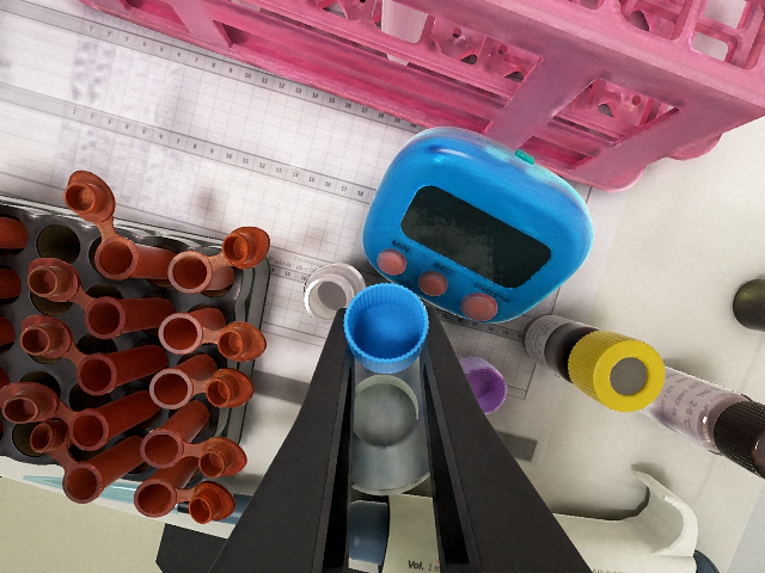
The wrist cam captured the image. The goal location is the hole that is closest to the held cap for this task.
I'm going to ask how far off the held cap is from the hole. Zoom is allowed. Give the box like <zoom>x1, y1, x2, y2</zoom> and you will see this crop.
<zoom>240, 240, 490, 490</zoom>
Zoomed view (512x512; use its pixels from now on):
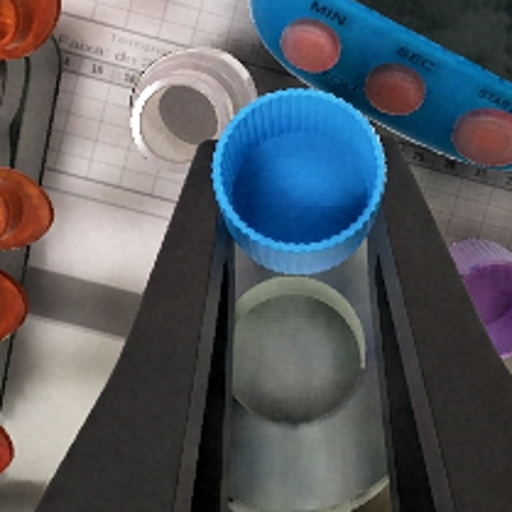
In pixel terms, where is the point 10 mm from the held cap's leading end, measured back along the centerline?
[299, 176]
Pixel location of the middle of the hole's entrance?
[292, 345]
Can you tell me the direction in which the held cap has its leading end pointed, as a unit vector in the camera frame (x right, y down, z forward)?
[0.01, 0.42, 0.91]
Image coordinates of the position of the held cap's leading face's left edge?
[222, 200]
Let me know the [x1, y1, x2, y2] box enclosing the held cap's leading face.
[223, 129, 375, 276]
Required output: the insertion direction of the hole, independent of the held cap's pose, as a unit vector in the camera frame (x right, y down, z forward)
[0.01, 0.60, 0.80]
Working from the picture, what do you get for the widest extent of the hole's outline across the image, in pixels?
150
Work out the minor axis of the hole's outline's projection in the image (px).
146
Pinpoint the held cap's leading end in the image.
[299, 199]
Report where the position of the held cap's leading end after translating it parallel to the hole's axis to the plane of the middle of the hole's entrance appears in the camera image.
[298, 281]
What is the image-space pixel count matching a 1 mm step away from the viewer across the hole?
6.2
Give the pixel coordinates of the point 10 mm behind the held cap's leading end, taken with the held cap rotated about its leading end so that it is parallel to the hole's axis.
[299, 161]
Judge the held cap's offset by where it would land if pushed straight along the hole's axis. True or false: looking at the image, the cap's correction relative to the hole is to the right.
False
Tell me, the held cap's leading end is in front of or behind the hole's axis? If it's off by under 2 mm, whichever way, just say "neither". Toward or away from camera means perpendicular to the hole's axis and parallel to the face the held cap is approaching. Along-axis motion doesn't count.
behind
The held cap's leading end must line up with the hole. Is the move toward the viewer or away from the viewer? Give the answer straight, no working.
toward
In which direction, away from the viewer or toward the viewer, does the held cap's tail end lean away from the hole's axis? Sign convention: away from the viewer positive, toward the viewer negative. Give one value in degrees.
-12
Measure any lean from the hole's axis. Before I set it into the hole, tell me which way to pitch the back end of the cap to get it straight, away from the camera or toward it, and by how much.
Away from the camera by 12°
